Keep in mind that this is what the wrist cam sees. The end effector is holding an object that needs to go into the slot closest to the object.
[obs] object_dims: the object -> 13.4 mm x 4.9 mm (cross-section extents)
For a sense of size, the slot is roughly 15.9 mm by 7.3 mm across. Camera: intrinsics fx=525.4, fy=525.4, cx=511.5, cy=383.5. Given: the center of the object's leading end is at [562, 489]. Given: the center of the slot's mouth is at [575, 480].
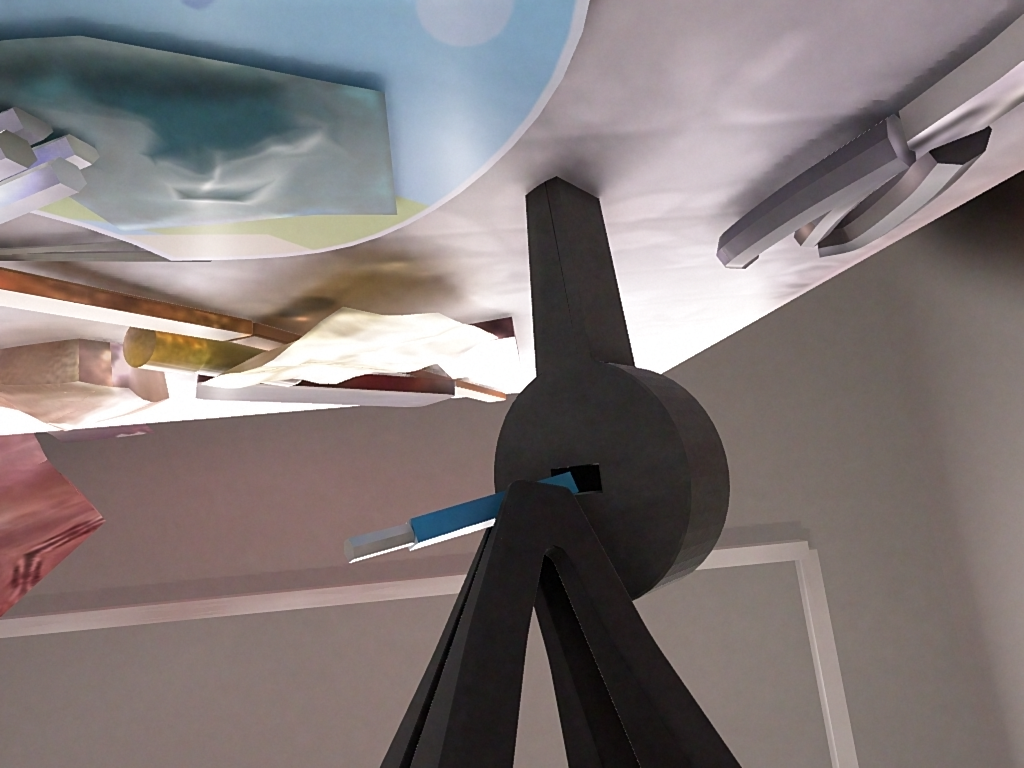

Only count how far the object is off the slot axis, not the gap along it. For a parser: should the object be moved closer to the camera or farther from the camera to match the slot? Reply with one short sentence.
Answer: It should be moved farther from the camera.

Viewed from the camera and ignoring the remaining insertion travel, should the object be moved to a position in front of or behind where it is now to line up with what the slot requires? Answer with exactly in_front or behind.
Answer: behind

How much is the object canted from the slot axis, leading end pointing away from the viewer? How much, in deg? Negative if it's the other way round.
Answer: -10

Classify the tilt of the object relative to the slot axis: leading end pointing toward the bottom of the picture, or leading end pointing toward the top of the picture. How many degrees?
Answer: up, 7°

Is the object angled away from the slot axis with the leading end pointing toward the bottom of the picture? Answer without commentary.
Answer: no

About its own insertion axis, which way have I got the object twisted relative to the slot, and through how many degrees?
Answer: Counterclockwise, through 17 degrees.

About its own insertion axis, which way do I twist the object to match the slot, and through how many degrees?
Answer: Clockwise, through 17 degrees.

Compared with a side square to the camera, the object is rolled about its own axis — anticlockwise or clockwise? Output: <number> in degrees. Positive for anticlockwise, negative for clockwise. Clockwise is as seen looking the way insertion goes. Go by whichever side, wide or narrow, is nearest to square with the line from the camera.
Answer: 9

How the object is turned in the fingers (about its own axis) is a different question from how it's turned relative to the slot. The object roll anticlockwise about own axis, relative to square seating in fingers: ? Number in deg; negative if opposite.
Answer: -1

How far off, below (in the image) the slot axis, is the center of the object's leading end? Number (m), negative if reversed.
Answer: 0.002

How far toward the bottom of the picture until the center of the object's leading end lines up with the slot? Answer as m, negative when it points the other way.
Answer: -0.002
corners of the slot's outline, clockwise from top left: [550, 468], [598, 462], [602, 492], [553, 496]
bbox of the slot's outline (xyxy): [550, 462, 602, 496]
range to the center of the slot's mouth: 13.8 cm
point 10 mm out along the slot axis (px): [550, 483]
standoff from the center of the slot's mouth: 0.010 m
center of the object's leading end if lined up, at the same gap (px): [550, 483]
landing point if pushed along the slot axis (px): [587, 486]
